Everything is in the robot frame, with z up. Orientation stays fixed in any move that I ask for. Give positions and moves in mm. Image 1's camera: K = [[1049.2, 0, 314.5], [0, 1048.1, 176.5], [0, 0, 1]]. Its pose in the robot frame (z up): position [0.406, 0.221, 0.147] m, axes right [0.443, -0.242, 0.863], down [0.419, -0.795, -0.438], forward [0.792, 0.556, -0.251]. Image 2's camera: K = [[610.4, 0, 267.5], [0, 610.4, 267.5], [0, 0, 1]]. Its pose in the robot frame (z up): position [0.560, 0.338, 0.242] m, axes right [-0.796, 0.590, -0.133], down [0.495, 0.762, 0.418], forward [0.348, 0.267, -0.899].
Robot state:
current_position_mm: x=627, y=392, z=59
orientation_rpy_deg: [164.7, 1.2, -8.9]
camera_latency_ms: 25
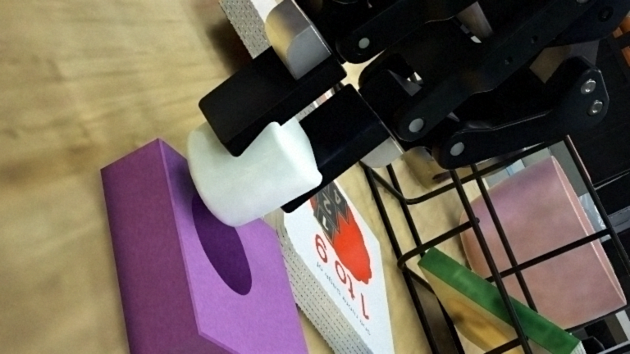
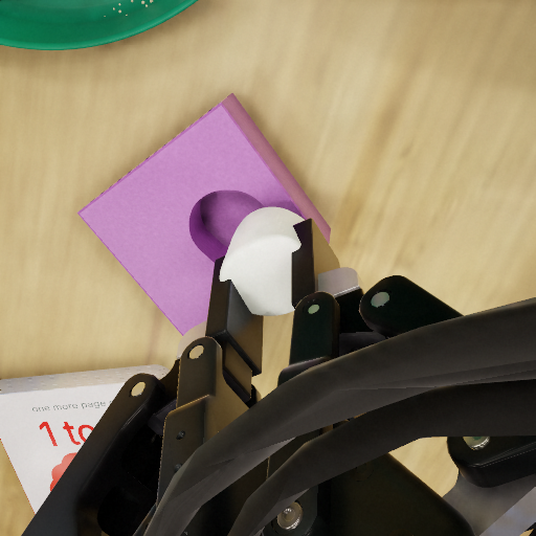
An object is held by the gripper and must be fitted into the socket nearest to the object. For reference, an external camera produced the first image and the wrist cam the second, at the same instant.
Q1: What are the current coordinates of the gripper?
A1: x=627, y=392, z=59
